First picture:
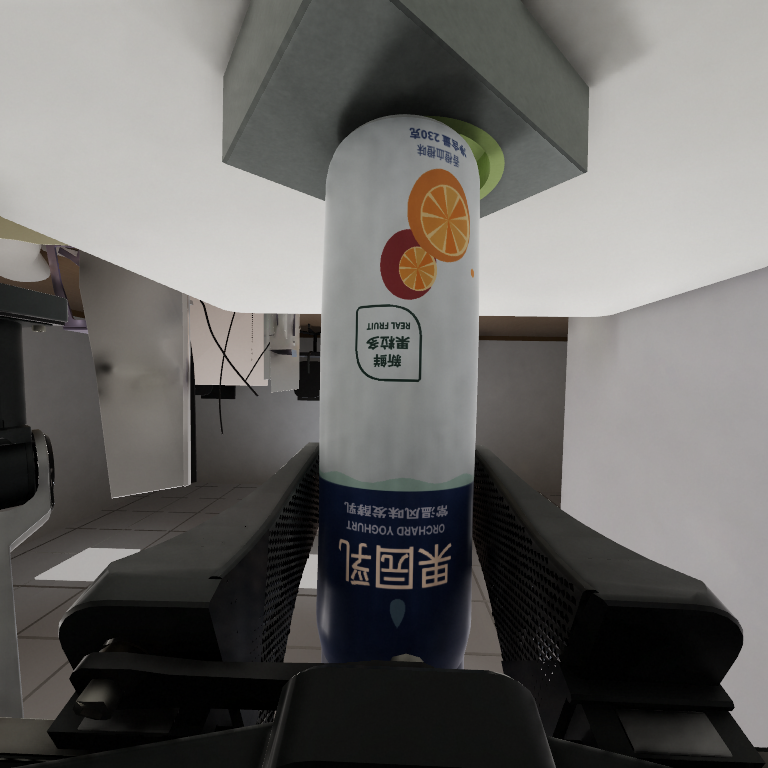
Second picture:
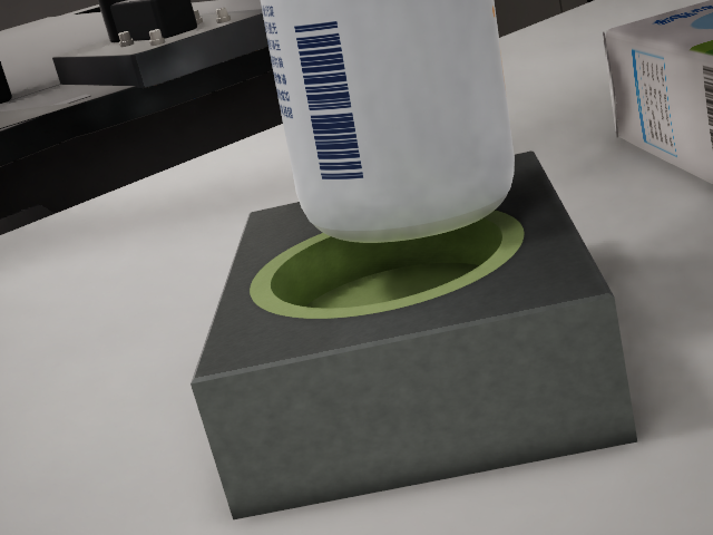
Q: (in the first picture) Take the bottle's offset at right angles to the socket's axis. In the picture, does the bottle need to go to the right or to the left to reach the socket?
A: It needs to go to the right.
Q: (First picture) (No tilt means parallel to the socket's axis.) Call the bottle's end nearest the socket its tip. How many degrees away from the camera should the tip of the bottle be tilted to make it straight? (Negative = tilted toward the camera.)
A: -5°
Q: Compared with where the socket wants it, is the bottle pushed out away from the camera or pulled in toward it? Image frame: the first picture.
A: Pulled in
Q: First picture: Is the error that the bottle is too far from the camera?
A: No
